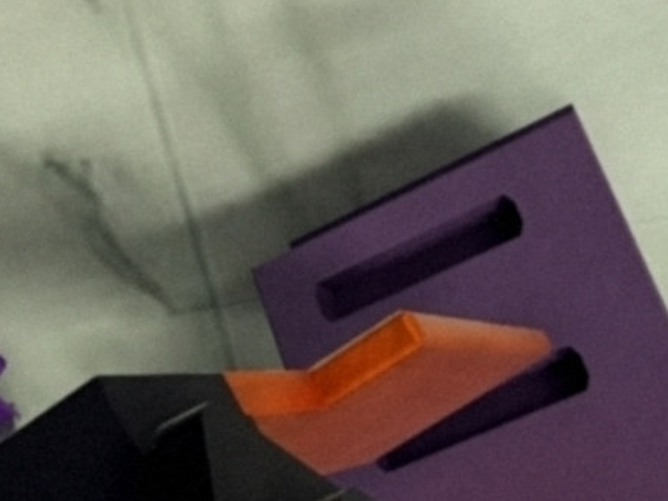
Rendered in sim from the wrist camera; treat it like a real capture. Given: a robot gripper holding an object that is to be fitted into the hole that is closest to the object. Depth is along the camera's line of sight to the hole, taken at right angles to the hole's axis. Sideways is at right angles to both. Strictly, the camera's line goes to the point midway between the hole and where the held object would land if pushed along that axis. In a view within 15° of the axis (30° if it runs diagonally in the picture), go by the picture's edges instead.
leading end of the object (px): (451, 397)
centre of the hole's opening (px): (475, 410)
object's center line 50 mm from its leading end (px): (380, 406)
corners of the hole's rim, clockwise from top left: (364, 432), (574, 342), (593, 387), (379, 475)
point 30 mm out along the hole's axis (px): (439, 392)
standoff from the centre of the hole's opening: 20.0 mm
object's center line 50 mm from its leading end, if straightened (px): (376, 358)
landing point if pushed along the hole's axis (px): (474, 409)

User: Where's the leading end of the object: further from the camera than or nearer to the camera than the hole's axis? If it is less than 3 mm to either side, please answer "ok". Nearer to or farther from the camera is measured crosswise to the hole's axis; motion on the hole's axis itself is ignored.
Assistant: ok

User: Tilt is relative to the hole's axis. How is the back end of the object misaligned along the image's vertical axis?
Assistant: Tilted down

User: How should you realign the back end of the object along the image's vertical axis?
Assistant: Tilt it up

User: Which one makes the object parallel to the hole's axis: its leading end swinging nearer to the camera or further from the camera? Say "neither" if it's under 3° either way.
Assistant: nearer

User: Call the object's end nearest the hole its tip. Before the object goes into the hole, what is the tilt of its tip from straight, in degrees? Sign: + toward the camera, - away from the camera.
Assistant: -5°

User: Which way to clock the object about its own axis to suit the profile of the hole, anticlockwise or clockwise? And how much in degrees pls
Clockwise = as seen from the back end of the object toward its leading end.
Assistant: clockwise, 8°
